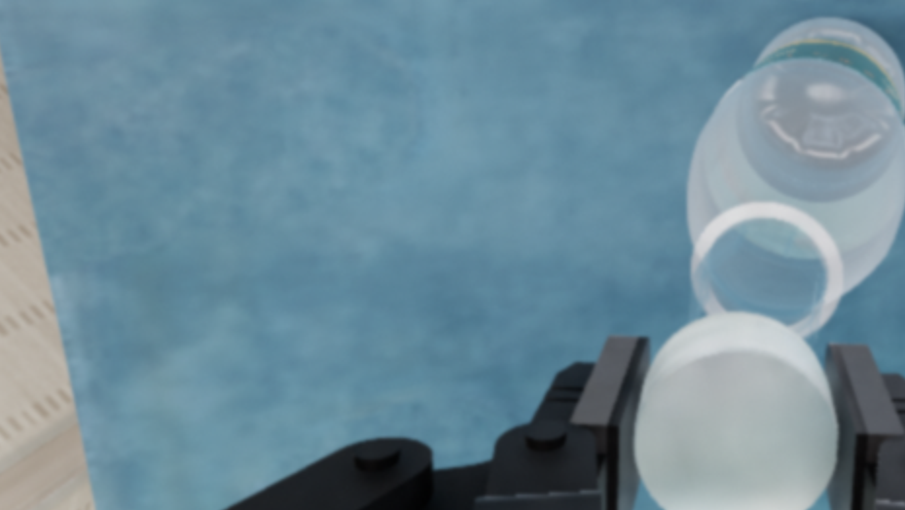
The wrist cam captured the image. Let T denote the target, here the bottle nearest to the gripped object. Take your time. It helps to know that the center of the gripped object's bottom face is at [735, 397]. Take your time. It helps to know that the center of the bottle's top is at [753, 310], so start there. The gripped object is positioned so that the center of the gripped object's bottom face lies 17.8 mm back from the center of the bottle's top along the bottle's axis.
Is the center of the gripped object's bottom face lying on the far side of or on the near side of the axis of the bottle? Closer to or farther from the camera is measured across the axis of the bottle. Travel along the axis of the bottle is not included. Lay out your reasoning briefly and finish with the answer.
Leading end at [735, 397], bottle at [753, 310]
Gap along the axis ≈ 17.8 mm
Pushed straight on, it lands at [751, 348]
Its miss has a component of 36.8 px to the far side
Scale that way ≈ 4.86 px/mm
Offset = 36.8 / 4.86 = 7.6 mm
Answer: far side
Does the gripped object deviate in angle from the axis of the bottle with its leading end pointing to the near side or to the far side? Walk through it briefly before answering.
Leading end at [735, 397]
10 mm back along its center line: [736, 425]
If it were straight, that would be at [725, 429]
The difference has a component of 6.1 px to the near side
At about 5.52 px/mm, that's 6.1 / 5.52 = 1.1 mm
Its tail end leans asin(1.1 / 10) = 6° that way, so its leading end points to the far side
Answer: far side
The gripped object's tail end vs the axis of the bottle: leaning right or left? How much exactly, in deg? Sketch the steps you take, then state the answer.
Leading end at [735, 397]
10 mm back along its center line: [736, 425]
If it were straight, that would be at [725, 429]
The difference has a component of 9.0 px right
At about 6.37 px/mm, that's 9.0 / 6.37 = 1.4 mm
Its tail end leans asin(1.4 / 10) = 8° that way, so its leading end points left
Answer: 8° right
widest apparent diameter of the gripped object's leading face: 182 px
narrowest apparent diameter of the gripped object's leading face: 167 px
